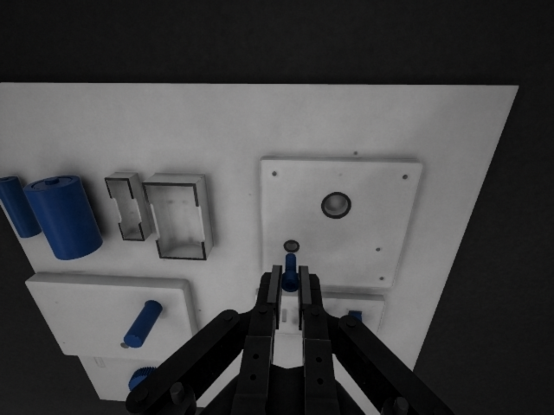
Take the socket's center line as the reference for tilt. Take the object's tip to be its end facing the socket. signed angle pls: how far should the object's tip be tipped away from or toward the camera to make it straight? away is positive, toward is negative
+5°
